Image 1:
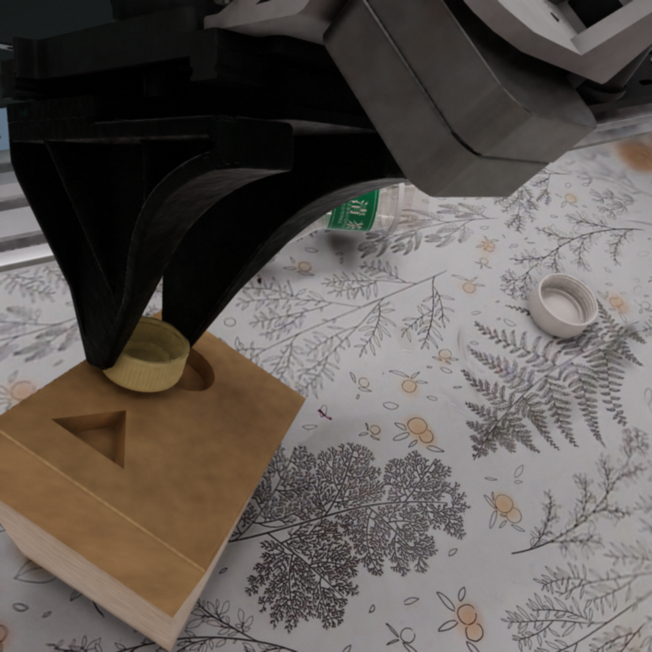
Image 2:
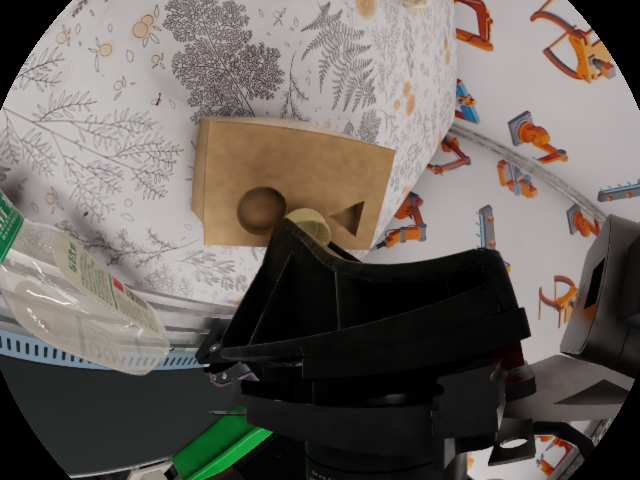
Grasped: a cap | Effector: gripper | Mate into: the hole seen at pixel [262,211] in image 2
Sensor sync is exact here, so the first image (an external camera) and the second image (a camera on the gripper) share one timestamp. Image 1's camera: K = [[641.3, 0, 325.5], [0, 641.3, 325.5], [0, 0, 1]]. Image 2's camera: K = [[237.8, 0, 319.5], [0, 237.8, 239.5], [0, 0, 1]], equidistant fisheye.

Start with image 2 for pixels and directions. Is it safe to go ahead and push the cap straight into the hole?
Not yet. Tilt the cap's rear end 12 degrees toward the camera, pivoting on its leading end. Shift the cap 19.5 mm left and 16.8 mm toward the camera. Then slide it straight in.
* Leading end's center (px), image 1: (140, 368)
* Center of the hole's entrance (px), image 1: (179, 363)
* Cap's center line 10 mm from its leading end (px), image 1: (146, 346)
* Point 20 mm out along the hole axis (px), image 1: (201, 326)
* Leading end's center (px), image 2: (301, 227)
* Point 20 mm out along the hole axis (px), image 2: (264, 224)
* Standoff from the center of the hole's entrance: 4.9 mm
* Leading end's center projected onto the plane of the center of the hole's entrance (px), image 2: (299, 224)
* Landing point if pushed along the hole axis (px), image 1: (135, 378)

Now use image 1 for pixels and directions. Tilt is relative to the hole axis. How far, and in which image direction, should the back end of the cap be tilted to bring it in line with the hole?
12° to the right

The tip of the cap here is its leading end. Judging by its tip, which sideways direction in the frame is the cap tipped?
Right
